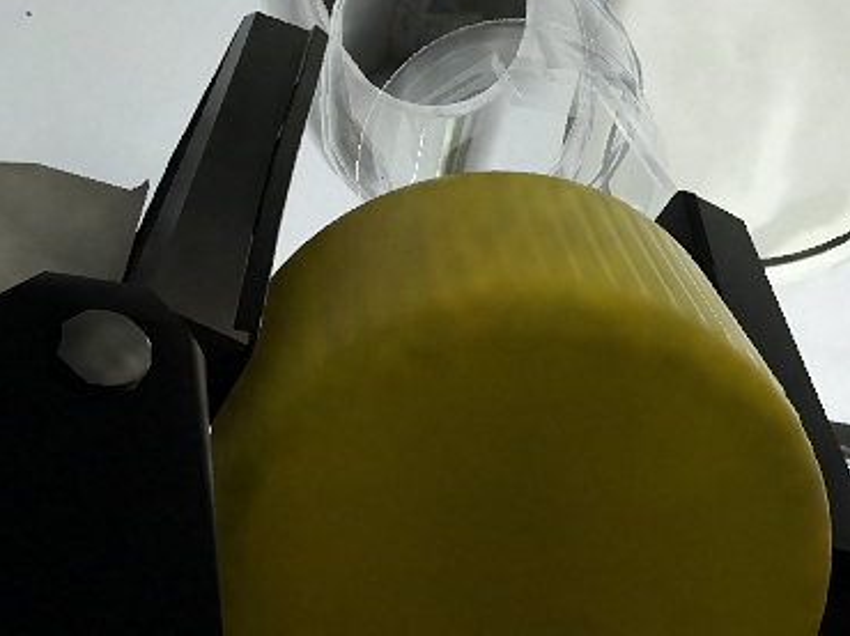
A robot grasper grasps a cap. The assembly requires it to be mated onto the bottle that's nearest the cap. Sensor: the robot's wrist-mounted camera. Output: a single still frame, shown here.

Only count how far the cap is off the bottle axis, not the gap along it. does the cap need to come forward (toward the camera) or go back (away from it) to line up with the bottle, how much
back, 4.6 mm

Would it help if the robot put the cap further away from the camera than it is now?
Yes
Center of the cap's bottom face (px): (482, 417)
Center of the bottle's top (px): (540, 238)
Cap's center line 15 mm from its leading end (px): (522, 584)
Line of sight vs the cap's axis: 34.3 degrees
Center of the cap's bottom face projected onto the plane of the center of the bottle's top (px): (438, 224)
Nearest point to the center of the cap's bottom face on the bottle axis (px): (623, 432)
